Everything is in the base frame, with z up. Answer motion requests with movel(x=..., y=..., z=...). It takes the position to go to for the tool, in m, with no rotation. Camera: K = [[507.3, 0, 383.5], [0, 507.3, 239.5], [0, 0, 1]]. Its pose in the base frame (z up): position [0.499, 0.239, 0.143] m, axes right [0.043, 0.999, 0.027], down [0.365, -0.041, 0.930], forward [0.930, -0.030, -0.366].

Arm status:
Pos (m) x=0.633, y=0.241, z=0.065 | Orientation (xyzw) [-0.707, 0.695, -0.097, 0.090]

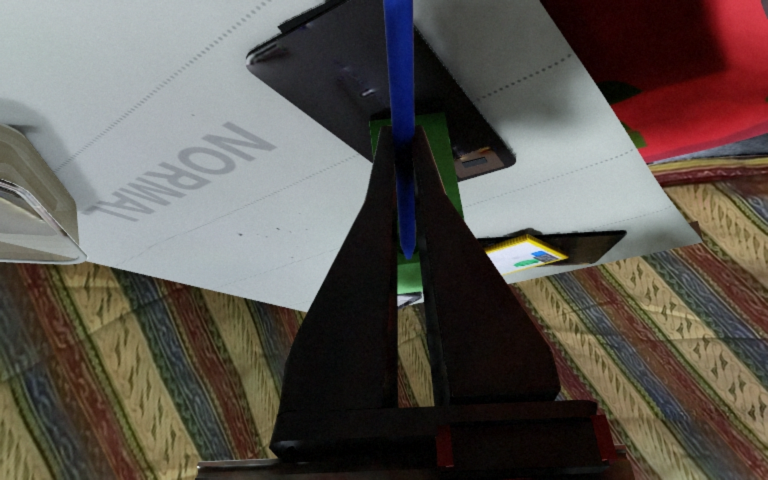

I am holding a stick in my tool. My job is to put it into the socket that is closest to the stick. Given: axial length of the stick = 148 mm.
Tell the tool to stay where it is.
movel(x=0.633, y=0.241, z=0.065)
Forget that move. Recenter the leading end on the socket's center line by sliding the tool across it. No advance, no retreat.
movel(x=0.633, y=0.241, z=0.057)
